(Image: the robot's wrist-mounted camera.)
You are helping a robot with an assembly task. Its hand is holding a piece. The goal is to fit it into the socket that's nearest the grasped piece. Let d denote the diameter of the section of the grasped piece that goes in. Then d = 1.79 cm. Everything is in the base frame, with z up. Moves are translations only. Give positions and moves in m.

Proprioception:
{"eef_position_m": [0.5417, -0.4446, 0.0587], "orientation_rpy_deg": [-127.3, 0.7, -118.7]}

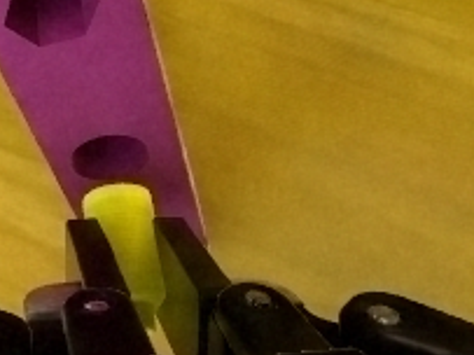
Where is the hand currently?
[0.5417, -0.4446, 0.0587]
